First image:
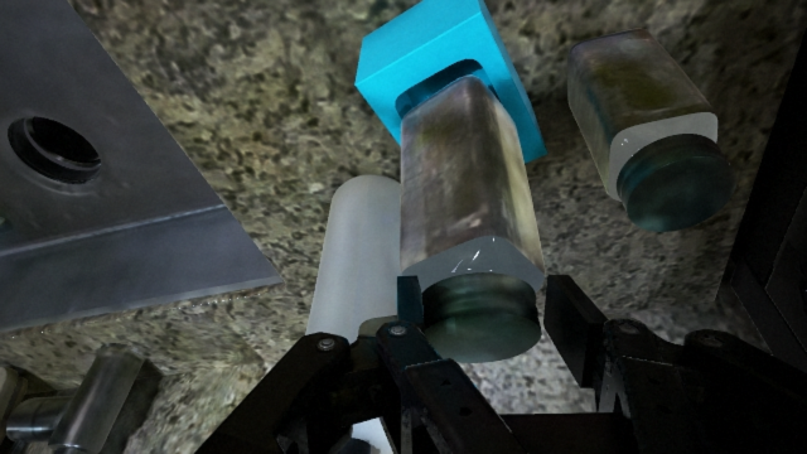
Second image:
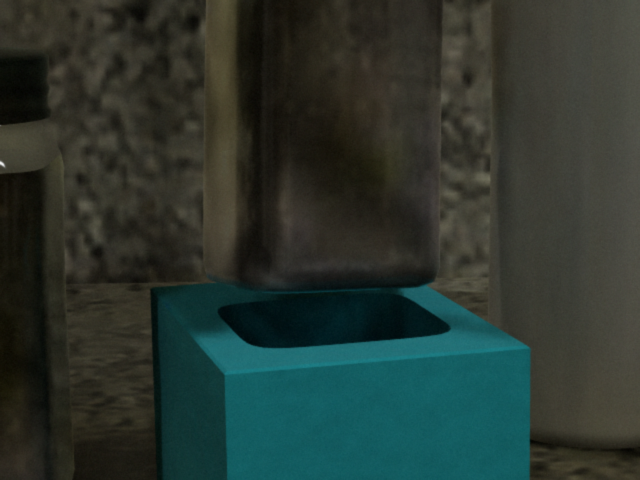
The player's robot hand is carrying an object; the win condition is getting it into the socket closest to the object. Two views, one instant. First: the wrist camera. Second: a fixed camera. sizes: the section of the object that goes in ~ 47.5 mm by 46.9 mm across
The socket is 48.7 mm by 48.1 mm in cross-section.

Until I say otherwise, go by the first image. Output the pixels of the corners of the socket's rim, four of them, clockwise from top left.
[387, 99], [475, 51], [514, 127], [433, 164]
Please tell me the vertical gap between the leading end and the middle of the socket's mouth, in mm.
8.2
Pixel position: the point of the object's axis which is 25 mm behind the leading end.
[463, 157]
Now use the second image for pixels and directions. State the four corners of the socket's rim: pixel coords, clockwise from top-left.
[208, 305], [397, 290], [464, 333], [253, 351]
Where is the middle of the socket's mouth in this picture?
[330, 318]
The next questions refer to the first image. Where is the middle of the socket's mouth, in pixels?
[452, 113]
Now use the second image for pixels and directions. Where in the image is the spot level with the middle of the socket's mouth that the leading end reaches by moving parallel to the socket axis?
[319, 318]
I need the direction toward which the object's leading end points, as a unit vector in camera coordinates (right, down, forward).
[0.01, 1.00, 0.05]
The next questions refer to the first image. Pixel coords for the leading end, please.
[458, 122]
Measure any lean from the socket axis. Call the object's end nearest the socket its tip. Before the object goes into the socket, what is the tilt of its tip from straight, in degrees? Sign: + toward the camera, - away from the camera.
+7.4°
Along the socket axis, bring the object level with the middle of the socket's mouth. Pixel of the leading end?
[457, 113]
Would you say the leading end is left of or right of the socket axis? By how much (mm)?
2.6 mm right
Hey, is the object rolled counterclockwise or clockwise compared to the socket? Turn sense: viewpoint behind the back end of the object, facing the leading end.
counterclockwise
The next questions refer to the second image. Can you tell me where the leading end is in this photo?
[319, 284]
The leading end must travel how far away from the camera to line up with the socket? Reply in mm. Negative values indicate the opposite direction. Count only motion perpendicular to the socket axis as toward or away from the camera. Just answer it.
-0.4
